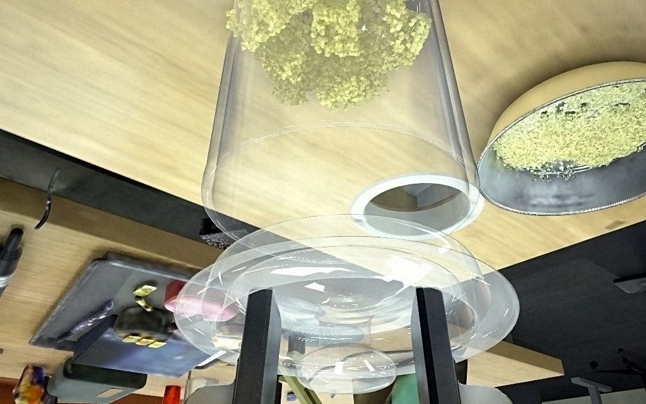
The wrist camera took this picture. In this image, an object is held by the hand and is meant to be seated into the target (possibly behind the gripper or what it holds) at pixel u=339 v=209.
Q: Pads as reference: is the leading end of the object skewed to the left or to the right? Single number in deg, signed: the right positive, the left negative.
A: 0
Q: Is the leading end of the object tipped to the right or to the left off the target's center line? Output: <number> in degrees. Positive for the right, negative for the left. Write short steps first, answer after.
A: Leading end at (343, 281)
20 mm back along its center line: (345, 349)
If it were straight, that would be at (345, 351)
The difference has a component of 0.0 px to the left
At about 3.73 px/mm, that's 0.0 / 3.73 = 0.0 mm
Its tail end leans asin(0.0 / 20) = 0° that way
Answer: 0
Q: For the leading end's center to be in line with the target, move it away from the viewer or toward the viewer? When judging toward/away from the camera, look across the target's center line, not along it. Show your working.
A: Leading end at (343, 281), target at (339, 209)
Gap along the axis ≈ 24.7 mm
Pushed straight in, it lands at (342, 207)
Its miss has a component of 1.8 px toward the viewer
Scale that way ≈ 1.59 px/mm
Offset = 1.8 / 1.59 = 1.1 mm
Answer: Away
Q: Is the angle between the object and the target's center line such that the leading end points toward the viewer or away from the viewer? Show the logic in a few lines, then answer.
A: Leading end at (343, 281)
20 mm back along its center line: (345, 349)
If it were straight, that would be at (345, 351)
The difference has a component of 1.2 px toward the viewer
At about 0.98 px/mm, that's 1.2 / 0.98 = 1.2 mm
Its tail end leans asin(1.2 / 20) = 3° that way, so its leading end points away from the viewer
Answer: Away
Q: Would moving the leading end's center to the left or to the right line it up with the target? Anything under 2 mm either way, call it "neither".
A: neither
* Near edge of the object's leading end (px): (342, 210)
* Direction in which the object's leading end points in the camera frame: [0.00, -0.83, 0.56]
